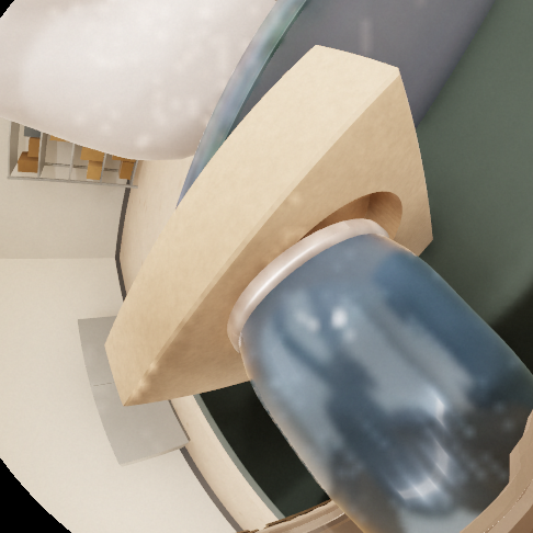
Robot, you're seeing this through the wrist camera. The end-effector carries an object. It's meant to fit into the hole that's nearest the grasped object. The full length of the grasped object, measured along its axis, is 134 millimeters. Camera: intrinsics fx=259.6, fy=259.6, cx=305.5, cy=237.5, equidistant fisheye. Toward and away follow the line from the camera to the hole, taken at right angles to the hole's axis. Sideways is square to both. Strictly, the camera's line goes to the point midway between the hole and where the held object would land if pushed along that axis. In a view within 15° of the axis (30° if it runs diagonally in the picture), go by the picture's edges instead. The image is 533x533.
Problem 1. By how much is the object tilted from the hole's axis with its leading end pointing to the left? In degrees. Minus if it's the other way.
-1

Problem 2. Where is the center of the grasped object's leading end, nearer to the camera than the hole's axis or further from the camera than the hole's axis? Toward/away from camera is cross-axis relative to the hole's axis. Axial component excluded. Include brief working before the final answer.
Leading end at (313, 294), hole at (336, 271)
Gap along the axis ≈ 2.1 mm
Pushed straight in, it lands at (309, 288)
Its miss has a component of 5.2 px nearer to the camera
Scale that way ≈ 1.24 px/mm
Offset = 5.2 / 1.24 = 4.2 mm
Final answer: nearer

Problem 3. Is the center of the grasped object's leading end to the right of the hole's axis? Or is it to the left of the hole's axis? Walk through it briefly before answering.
Leading end at (313, 294), hole at (336, 271)
Gap along the axis ≈ 2.1 mm
Pushed straight in, it lands at (309, 288)
Its miss has a component of 31.9 px to the left
Scale that way ≈ 3.51 px/mm
Offset = 31.9 / 3.51 = 9.1 mm
Final answer: left

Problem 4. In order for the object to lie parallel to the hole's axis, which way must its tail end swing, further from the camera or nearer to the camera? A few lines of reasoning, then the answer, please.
If it were straight, the object would be seen about 70° from end-on
It's seen about 67° from end-on
Its tail end leans 70 - 67 = 3° nearer to the camera, so its leading end points further from the camera
Final answer: further
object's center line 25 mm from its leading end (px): (372, 365)
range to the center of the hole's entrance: 7.6 cm
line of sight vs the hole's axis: 70°
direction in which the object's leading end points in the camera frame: [-0.55, -0.62, 0.56]
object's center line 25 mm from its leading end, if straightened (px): (373, 364)
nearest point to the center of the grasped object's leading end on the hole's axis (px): (341, 276)
